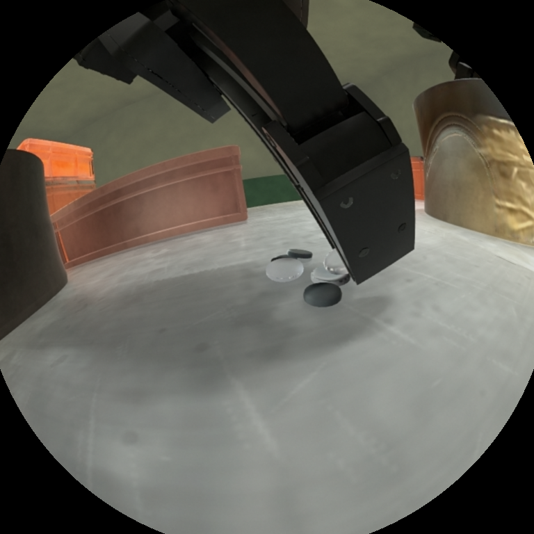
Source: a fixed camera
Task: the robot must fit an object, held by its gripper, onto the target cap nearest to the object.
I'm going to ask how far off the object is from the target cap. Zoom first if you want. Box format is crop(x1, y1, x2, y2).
crop(280, 210, 410, 340)
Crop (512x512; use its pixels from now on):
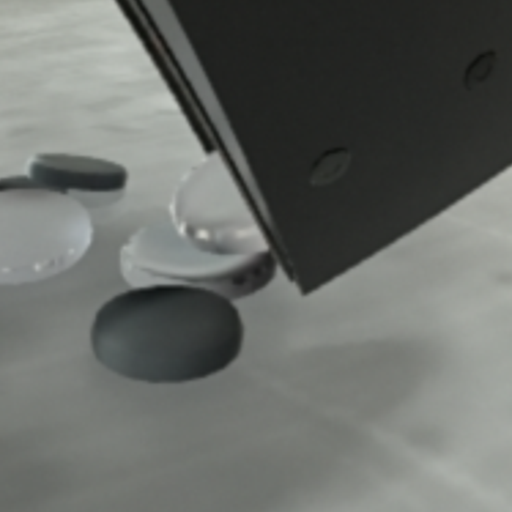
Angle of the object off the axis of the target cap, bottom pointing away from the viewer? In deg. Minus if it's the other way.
10
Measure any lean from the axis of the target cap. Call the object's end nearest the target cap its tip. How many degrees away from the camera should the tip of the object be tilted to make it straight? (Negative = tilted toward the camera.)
-10°
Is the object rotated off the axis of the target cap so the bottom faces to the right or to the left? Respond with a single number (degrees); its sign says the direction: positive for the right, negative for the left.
17
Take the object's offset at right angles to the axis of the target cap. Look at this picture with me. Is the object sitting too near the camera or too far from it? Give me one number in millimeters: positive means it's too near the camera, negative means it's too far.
+8.6 mm
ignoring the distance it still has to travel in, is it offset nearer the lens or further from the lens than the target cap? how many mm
nearer the lens, 8.6 mm
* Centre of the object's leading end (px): (261, 197)
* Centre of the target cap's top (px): (199, 244)
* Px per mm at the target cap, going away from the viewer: 3.5
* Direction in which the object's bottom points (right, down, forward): [0.47, 0.79, 0.39]
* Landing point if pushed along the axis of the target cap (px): (260, 277)
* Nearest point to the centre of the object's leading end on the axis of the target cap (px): (197, 170)
